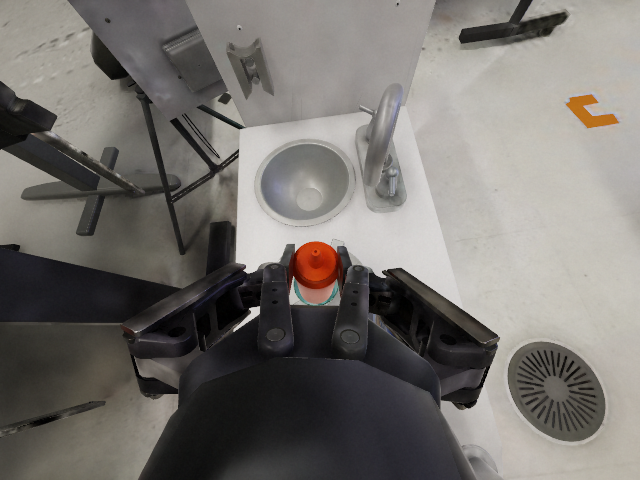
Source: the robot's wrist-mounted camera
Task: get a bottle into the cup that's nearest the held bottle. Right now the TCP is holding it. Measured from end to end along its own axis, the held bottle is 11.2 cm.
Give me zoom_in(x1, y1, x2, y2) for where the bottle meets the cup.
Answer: zoom_in(260, 250, 360, 350)
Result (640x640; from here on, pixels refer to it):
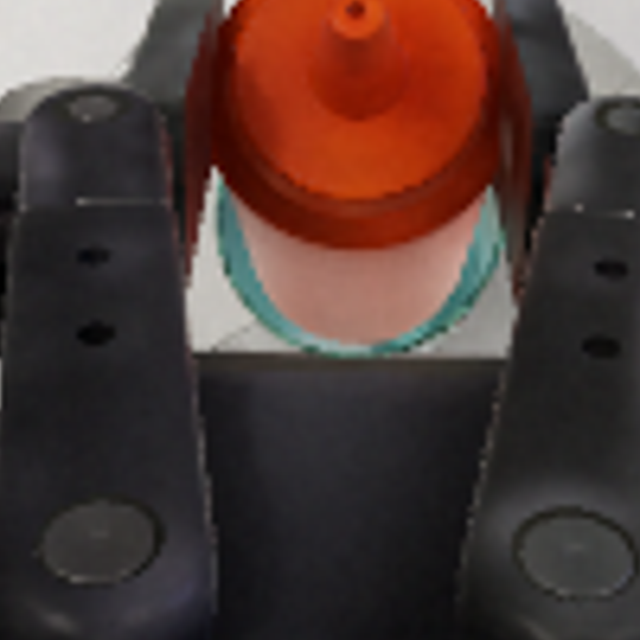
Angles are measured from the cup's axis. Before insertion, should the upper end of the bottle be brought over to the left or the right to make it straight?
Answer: left
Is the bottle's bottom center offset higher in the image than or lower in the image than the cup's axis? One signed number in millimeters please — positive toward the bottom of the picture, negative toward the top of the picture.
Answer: 4.8
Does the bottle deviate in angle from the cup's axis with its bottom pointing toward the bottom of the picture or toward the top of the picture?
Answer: down
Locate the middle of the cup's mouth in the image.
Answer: [359, 208]
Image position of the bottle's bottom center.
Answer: [358, 234]
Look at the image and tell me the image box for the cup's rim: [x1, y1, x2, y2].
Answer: [220, 73, 499, 353]
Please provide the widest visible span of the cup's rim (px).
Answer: 283 px
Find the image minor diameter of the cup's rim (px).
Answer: 275 px
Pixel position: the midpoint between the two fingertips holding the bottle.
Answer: [358, 47]
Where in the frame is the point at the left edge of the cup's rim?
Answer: [219, 210]
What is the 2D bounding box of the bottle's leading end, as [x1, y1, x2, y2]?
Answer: [251, 129, 466, 344]
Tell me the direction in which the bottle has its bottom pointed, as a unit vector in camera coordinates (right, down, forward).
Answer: [-0.01, 0.37, 0.93]
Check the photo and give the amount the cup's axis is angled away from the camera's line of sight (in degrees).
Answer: 11 degrees
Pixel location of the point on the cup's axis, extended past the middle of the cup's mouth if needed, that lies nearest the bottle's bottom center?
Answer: [356, 204]
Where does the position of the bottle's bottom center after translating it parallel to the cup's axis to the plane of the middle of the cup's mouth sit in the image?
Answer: [360, 237]
